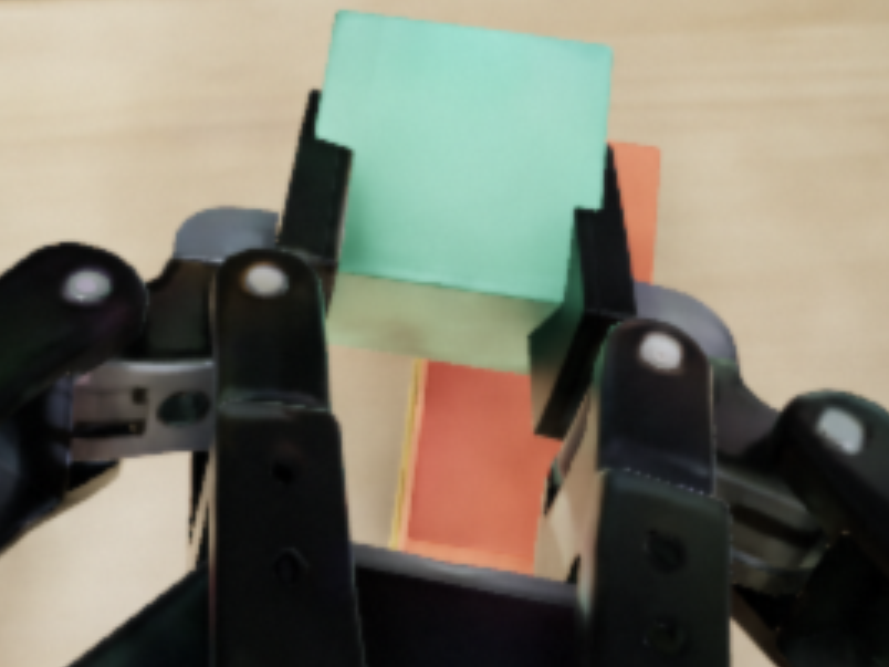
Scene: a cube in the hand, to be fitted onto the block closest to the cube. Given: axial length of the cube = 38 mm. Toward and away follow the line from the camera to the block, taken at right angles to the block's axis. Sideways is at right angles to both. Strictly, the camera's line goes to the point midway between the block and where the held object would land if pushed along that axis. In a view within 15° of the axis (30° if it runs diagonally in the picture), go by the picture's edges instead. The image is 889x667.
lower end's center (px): [426, 246]
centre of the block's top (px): [542, 329]
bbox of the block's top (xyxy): [404, 117, 663, 578]
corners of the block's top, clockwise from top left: [461, 117], [663, 146], [638, 578], [404, 537]
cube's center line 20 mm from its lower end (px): [441, 201]
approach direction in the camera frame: [0.02, 0.43, 0.90]
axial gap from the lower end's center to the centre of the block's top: 26.7 mm
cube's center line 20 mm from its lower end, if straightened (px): [436, 191]
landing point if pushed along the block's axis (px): [414, 304]
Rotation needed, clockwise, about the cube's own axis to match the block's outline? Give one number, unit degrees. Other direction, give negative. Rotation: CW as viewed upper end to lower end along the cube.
1
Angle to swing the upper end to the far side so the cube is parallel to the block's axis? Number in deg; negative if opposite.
3
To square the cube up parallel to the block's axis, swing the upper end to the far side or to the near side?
far side
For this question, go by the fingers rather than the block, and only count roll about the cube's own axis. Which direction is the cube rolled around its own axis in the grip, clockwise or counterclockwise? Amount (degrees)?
counterclockwise, 1 deg
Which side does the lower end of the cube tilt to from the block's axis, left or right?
left
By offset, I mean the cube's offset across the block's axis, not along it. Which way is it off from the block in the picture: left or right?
Left
